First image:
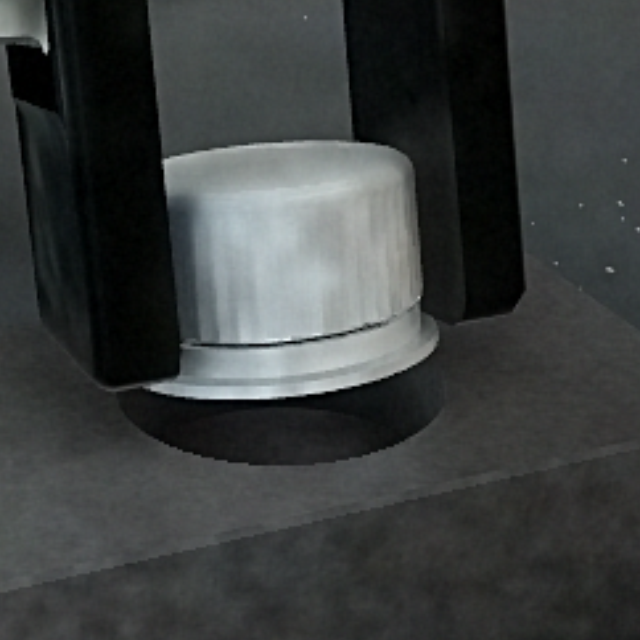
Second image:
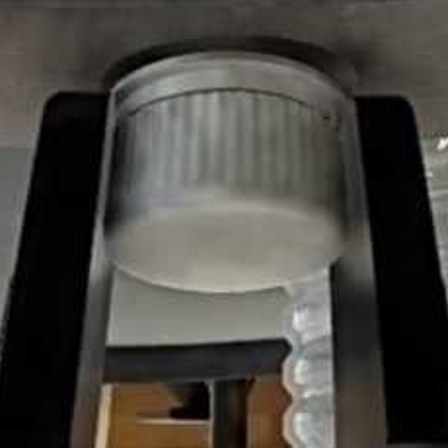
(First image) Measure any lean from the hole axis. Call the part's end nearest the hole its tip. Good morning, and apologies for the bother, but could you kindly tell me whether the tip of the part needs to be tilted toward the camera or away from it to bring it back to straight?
Away

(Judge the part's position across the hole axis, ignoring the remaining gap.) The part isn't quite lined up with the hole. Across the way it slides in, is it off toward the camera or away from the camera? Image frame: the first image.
toward

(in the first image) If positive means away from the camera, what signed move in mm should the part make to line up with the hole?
+1 mm

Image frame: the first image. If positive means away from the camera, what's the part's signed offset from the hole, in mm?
-1 mm

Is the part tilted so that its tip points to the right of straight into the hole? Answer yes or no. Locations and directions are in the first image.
yes

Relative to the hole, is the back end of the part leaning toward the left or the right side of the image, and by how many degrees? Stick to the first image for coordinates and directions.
Toward the left side, 5 degrees

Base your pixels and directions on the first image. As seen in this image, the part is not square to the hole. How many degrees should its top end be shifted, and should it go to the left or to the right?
5 degrees, to the right
